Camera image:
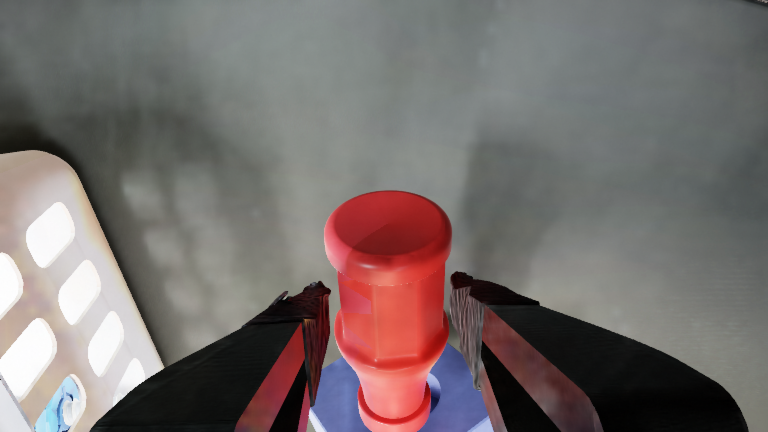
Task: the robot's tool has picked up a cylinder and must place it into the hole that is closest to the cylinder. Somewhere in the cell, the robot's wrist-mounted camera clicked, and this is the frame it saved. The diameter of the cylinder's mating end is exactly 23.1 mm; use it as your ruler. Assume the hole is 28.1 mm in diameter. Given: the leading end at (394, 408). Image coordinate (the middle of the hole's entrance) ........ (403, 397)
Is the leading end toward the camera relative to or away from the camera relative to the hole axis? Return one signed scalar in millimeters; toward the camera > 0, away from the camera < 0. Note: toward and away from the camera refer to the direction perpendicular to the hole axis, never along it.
18.3
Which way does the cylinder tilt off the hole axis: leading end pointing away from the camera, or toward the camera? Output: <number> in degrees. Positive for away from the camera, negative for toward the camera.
13
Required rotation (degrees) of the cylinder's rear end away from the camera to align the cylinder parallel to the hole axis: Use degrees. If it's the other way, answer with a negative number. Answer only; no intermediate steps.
13
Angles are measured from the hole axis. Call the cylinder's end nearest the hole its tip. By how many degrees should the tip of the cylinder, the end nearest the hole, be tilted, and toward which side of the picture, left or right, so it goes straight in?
12° to the right
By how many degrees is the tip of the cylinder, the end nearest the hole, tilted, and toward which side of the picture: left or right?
12° to the left
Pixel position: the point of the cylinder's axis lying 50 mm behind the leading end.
(390, 296)
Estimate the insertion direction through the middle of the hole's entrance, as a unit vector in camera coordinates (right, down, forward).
[0.29, 0.86, 0.42]
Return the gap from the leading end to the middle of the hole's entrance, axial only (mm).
14.1 mm
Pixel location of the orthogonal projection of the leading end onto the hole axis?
(392, 368)
